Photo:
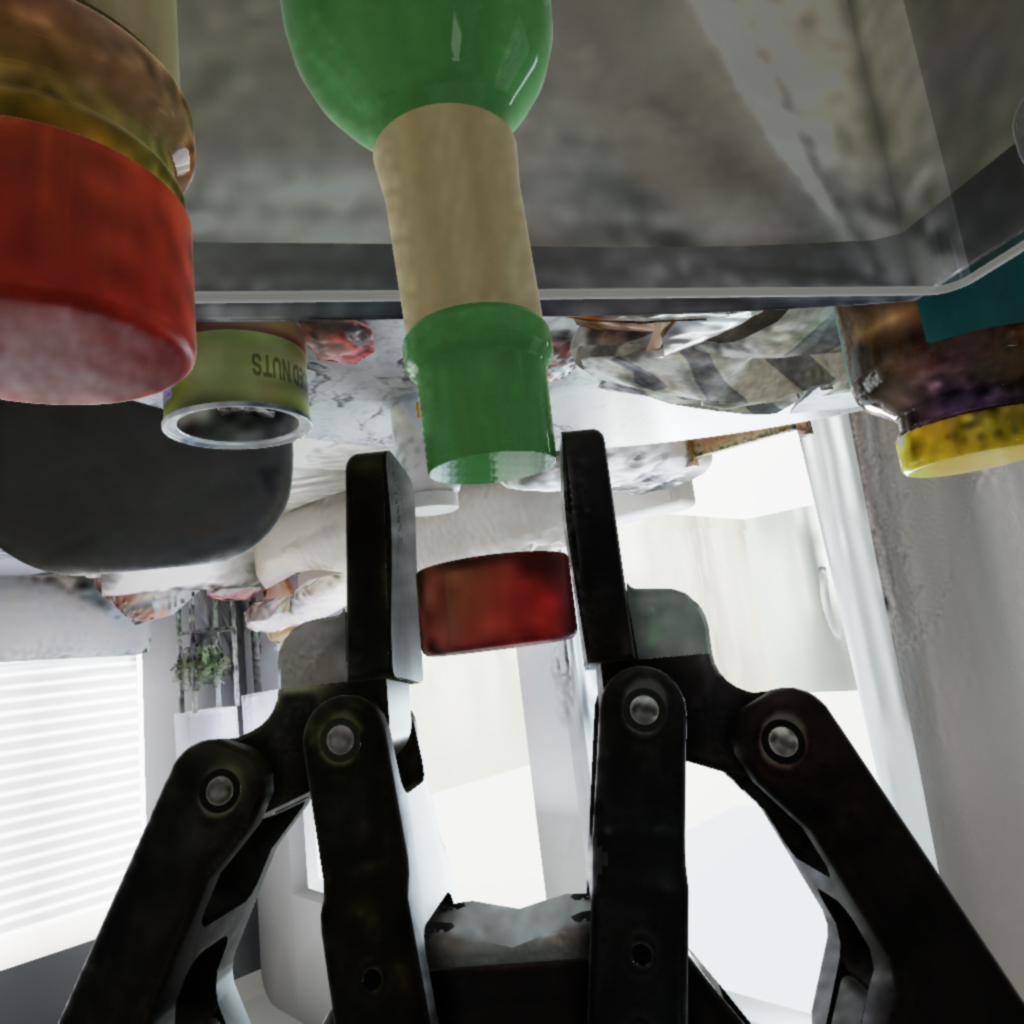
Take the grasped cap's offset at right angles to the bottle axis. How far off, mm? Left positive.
2 mm
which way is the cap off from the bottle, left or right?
left
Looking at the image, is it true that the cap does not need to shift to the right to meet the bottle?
No
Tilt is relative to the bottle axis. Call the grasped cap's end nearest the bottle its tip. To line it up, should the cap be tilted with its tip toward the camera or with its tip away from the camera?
Tilt it 2° with its tip toward the camera.
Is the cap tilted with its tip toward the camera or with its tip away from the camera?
It's tilted 2° with its tip away from the camera.
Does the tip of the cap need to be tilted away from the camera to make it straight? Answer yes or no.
no
